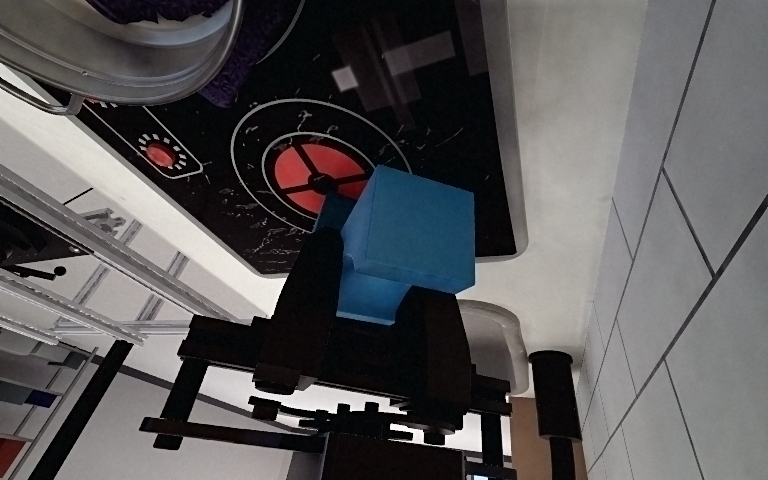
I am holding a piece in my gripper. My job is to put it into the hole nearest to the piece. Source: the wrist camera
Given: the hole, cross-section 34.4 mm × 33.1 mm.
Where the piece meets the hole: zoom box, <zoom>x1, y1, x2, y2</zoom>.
<zoom>270, 110, 540, 380</zoom>
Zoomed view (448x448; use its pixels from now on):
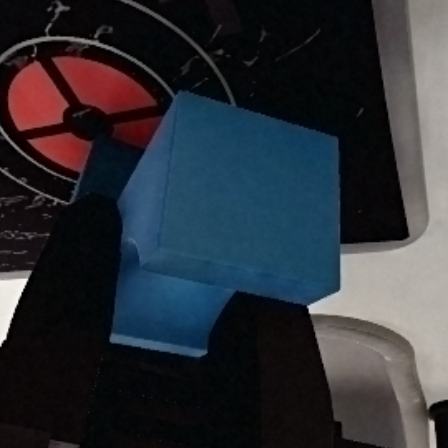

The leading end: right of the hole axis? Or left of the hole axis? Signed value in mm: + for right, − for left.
-1

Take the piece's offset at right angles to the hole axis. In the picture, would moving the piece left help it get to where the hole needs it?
No

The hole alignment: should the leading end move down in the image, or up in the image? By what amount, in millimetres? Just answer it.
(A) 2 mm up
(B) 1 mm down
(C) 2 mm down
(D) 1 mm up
A

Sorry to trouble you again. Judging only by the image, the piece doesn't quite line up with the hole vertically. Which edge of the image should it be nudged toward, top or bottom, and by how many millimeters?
Top, 2 mm

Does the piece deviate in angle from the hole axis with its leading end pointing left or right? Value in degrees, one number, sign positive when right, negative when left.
1

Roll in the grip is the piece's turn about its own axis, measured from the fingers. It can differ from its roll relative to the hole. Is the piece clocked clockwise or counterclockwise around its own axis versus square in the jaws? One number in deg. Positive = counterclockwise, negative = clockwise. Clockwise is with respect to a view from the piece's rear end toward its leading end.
3

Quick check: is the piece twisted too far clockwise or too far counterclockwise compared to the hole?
counterclockwise

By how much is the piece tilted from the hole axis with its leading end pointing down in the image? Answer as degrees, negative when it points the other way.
-9

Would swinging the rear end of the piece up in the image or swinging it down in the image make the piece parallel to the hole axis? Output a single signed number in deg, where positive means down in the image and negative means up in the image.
-9

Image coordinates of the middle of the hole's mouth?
(144, 298)

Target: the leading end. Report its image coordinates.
(149, 292)

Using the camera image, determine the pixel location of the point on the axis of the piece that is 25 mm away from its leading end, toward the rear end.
(181, 261)

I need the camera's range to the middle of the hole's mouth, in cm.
14.9 cm

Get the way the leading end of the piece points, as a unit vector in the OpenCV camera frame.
[-0.33, 0.38, 0.86]

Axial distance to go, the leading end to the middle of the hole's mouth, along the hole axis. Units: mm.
7 mm

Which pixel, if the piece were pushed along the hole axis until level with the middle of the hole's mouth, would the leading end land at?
(140, 304)
